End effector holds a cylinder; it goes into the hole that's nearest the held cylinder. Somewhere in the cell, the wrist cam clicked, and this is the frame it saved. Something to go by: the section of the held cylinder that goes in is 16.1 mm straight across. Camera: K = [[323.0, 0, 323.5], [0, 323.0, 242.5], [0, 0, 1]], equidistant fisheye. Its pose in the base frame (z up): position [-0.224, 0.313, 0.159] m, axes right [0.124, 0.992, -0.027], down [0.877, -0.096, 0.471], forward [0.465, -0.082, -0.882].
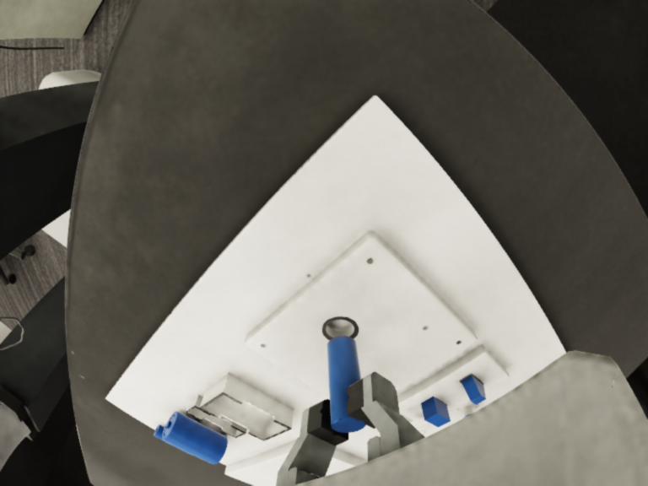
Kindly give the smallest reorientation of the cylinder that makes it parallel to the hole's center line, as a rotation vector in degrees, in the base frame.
[3, -4, 0]
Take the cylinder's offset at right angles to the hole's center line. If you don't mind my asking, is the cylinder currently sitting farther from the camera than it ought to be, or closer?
closer
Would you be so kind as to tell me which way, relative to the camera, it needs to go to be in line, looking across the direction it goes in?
Away from the camera
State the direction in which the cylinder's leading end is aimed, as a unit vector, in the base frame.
[-0.06, -0.06, -1.00]
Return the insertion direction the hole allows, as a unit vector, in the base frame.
[0.00, 0.00, -1.00]
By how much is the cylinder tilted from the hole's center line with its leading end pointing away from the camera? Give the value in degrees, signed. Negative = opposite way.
-3
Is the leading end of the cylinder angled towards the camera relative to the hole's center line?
yes
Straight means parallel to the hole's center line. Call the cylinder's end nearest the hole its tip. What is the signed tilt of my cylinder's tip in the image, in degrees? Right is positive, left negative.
-4°
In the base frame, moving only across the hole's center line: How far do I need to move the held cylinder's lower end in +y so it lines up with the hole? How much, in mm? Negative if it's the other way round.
-1
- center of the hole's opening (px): [340, 330]
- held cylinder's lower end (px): [341, 344]
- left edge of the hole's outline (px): [325, 330]
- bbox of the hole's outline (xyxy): [325, 319, 354, 339]
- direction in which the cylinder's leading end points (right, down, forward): [-0.04, -0.52, 0.85]
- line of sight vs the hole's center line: 44 degrees
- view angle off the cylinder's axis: 50 degrees
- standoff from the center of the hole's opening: 18 mm
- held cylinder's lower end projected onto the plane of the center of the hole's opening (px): [341, 323]
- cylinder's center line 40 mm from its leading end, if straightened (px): [342, 405]
